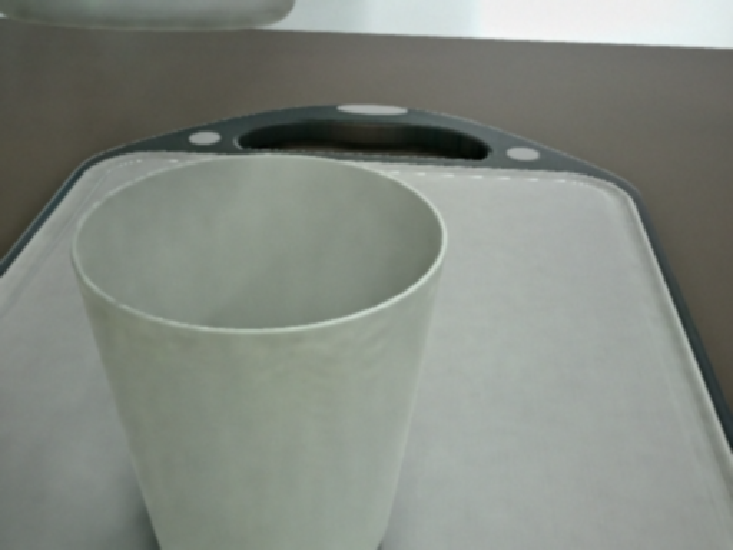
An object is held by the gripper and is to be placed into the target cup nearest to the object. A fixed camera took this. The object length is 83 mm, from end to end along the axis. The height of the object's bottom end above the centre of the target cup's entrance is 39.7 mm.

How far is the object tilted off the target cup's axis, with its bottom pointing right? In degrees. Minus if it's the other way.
-4

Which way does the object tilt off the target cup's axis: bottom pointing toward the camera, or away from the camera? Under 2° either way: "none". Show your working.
If it were straight, the object would be seen about 74° from end-on
It's seen about 86° from end-on
Its top leans 86 - 74 = 12° away from the camera, so its bottom points toward the camera
Answer: Toward

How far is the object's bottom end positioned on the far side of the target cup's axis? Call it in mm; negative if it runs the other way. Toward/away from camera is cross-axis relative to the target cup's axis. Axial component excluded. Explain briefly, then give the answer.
Bottom at (146, 21), target cup at (262, 229)
Gap along the axis ≈ 39.7 mm
Pushed straight in, it lands at (166, 205)
Its miss has a component of 31.6 px away from the camera
Scale that way ≈ 2.19 px/mm
Offset = 31.6 / 2.19 = 14.4 mm
Answer: 14.4
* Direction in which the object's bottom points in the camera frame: [-0.04, 0.95, 0.31]
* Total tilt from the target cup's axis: 13°
